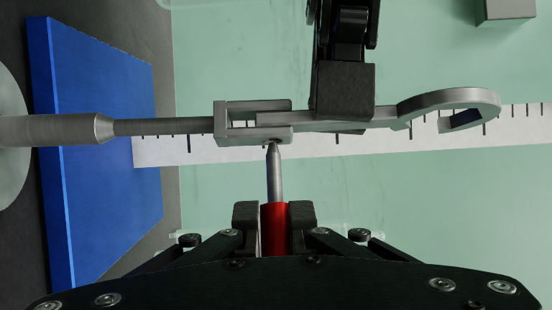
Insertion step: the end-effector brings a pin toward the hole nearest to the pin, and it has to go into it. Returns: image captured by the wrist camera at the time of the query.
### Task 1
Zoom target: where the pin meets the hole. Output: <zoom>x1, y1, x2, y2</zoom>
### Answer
<zoom>210, 110, 340, 240</zoom>
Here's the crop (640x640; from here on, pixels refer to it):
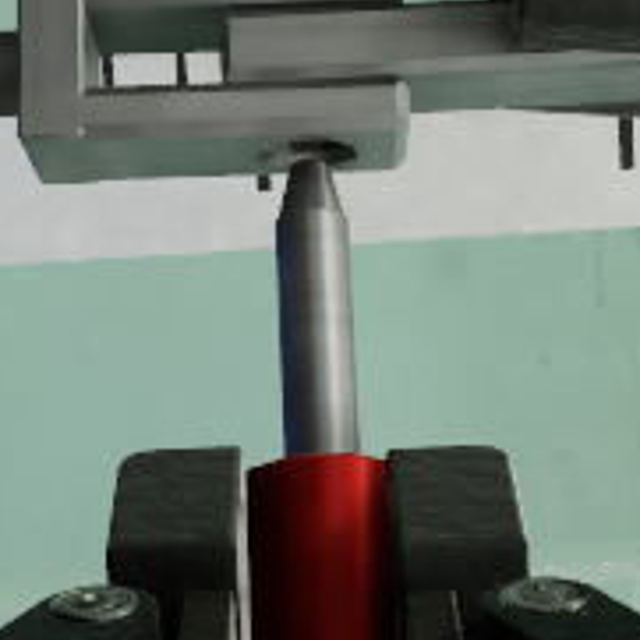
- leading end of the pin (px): [309, 163]
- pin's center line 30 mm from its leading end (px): [328, 598]
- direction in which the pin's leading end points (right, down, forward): [-0.04, -0.94, 0.35]
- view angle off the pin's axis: 68°
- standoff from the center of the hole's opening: 0.7 mm
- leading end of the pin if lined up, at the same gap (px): [306, 162]
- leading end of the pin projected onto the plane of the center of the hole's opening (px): [308, 153]
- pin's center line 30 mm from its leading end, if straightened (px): [323, 606]
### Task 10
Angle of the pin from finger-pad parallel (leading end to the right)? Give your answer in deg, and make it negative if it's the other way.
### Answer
0
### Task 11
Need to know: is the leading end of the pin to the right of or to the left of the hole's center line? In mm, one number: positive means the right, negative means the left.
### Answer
+0.1
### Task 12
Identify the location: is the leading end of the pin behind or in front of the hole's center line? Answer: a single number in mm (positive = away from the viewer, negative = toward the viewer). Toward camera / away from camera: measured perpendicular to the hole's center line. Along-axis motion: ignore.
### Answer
+0.3
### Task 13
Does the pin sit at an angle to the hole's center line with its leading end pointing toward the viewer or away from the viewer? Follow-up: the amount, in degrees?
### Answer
away, 6°
